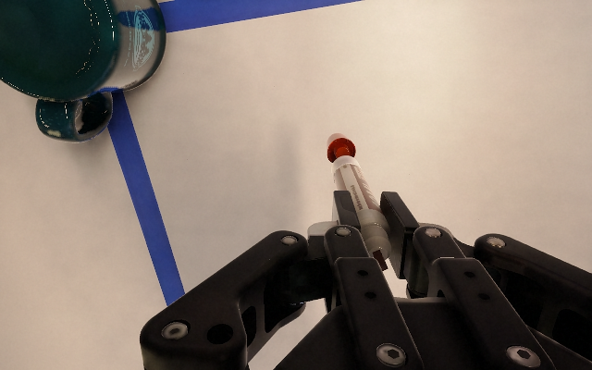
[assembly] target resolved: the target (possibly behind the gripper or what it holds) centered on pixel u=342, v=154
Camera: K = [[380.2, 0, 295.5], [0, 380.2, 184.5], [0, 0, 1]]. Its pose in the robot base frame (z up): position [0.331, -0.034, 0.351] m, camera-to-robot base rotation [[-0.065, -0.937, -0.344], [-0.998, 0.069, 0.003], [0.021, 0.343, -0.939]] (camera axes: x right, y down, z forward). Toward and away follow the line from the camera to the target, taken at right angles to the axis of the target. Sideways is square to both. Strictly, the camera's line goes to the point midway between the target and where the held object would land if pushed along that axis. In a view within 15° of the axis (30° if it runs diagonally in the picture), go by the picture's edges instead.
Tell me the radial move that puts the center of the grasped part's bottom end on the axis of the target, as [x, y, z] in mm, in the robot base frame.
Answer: [9.3, 1.2, 0.0]
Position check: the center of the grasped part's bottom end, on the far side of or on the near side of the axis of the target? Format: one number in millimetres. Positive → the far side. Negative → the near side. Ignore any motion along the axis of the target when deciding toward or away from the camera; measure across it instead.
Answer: 9.0
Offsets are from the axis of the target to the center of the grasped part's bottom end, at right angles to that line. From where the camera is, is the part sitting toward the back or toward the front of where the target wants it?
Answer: back
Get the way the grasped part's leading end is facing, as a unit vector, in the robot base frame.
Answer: [0.01, -0.03, -1.00]
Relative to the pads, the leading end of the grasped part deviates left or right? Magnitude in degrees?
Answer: 0°
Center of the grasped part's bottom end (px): (345, 168)
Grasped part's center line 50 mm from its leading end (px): (356, 199)
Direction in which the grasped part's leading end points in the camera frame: [0.00, -0.35, 0.94]
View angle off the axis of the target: 17°
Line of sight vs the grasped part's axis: 19°
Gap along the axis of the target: 1.4 mm
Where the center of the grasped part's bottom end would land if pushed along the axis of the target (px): (345, 168)
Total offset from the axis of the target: 9.4 mm
